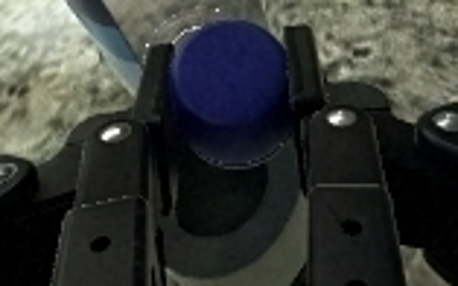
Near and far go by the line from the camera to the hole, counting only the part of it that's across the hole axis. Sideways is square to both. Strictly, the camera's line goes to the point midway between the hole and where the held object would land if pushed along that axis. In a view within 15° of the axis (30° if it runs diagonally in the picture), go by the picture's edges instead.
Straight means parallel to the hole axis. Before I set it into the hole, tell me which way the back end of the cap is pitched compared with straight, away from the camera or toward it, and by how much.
Toward the camera by 9°

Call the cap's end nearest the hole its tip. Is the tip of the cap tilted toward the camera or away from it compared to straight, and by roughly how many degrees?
Away from the camera, 9°

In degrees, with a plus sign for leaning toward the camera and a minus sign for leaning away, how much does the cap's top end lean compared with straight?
+9°

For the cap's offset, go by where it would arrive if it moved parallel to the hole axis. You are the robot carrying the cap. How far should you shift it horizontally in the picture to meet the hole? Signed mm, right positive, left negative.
-13.8 mm

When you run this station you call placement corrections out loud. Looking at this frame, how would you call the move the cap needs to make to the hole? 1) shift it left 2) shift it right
1

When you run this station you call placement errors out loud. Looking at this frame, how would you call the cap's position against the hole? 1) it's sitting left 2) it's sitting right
2

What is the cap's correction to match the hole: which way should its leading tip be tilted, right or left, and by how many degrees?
Right, 7 degrees

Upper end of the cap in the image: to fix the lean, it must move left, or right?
left

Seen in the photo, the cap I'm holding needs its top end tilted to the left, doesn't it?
Yes
